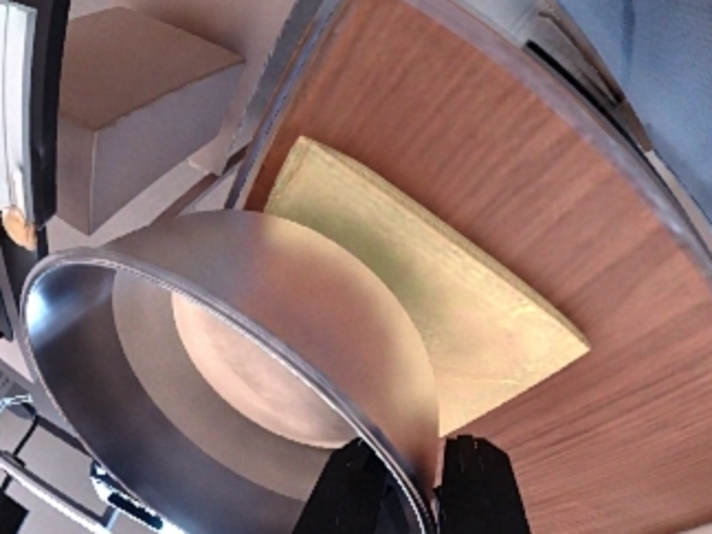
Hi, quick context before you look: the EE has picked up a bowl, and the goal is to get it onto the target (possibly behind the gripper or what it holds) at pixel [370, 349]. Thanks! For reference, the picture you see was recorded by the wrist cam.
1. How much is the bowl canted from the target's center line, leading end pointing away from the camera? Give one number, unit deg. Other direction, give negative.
6
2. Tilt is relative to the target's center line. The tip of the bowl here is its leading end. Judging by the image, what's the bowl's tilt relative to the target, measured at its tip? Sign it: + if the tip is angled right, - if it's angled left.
6°
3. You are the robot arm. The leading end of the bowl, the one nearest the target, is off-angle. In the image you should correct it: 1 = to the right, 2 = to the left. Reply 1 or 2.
2
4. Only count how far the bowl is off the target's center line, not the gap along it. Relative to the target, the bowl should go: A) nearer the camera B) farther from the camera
B
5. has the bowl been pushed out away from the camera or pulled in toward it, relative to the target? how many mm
pulled in toward the camera, 4.9 mm
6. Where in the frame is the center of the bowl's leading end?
[281, 351]
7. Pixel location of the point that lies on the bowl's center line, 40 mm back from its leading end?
[208, 450]
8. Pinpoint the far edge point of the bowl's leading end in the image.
[258, 421]
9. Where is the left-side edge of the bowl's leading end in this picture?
[170, 288]
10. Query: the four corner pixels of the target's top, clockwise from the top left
[303, 138], [595, 350], [404, 458], [210, 349]
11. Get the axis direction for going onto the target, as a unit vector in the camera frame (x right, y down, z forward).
[0.28, -0.74, 0.61]
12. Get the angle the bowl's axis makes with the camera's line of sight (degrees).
50°
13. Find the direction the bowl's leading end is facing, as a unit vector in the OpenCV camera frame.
[0.35, -0.64, 0.69]
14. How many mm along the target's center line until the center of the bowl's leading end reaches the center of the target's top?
20.1 mm
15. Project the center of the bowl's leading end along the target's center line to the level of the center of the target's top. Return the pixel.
[304, 308]
